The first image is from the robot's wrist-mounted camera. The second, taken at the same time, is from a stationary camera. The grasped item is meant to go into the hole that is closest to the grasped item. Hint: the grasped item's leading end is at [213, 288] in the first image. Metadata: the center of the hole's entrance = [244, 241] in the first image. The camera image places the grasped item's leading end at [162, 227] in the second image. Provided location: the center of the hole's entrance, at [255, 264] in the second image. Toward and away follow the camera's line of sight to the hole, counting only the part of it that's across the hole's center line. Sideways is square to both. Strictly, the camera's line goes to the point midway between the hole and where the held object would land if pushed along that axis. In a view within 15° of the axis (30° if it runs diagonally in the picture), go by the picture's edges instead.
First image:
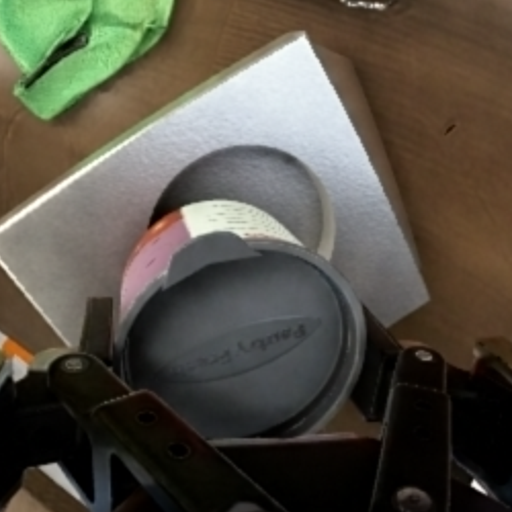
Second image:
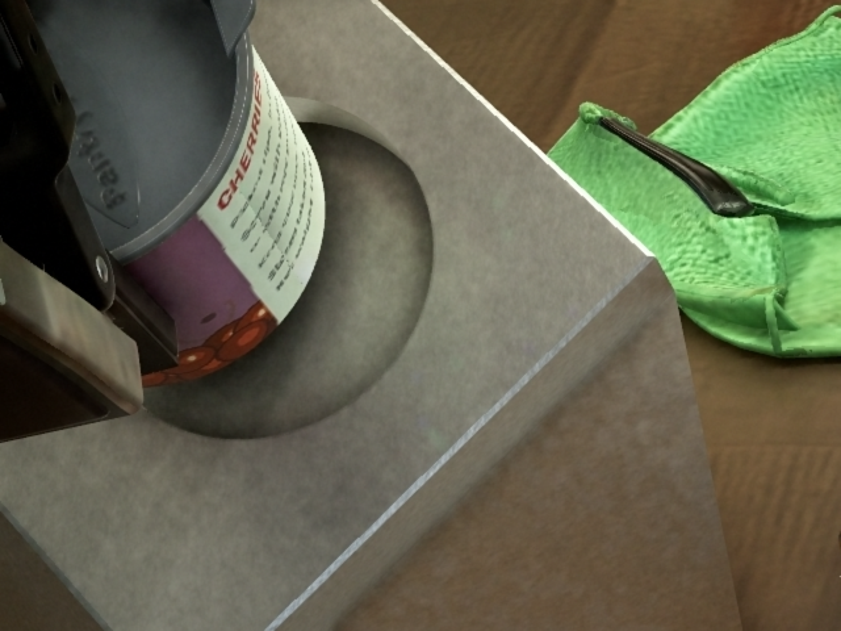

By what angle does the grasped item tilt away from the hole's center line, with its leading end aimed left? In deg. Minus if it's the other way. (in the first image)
-1

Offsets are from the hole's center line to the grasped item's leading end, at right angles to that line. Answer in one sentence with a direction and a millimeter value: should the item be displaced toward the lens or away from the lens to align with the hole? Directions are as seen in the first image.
It should be displaced 8.0 mm toward the lens.

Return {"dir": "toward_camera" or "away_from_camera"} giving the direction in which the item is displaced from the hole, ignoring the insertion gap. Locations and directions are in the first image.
{"dir": "away_from_camera"}

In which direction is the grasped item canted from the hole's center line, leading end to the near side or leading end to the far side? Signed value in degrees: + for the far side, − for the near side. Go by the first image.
1
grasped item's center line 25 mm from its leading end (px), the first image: [226, 321]
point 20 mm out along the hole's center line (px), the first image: [259, 263]
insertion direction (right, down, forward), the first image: [-0.08, -0.42, 0.90]
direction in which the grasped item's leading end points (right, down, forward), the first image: [-0.05, -0.41, 0.91]
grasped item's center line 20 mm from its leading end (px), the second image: [122, 183]
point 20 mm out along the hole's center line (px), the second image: [217, 224]
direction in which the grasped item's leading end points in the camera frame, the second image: [0.26, 0.35, 0.90]
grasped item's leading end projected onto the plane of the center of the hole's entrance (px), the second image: [168, 233]
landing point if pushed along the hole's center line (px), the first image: [212, 284]

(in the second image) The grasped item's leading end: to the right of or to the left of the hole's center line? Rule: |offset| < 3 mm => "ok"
left

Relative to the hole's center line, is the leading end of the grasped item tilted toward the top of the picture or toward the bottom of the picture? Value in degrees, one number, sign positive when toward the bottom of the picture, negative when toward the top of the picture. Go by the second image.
1
